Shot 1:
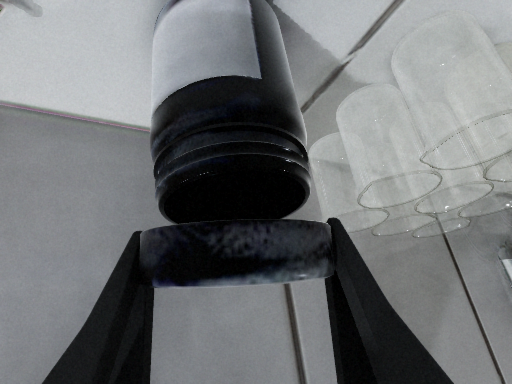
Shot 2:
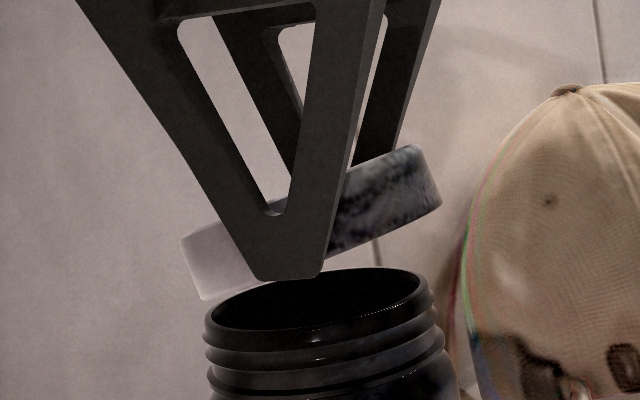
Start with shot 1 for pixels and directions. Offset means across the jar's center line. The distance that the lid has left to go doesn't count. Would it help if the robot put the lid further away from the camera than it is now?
Yes
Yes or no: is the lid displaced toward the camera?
Yes
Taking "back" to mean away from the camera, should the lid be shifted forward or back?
back
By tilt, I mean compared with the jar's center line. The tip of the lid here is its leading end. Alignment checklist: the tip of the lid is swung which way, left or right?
right
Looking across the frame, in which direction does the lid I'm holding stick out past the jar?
To the left.
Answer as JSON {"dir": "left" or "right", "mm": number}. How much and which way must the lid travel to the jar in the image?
{"dir": "right", "mm": 0.7}
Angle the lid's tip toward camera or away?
away
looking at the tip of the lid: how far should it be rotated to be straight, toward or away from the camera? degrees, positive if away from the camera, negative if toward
+14°
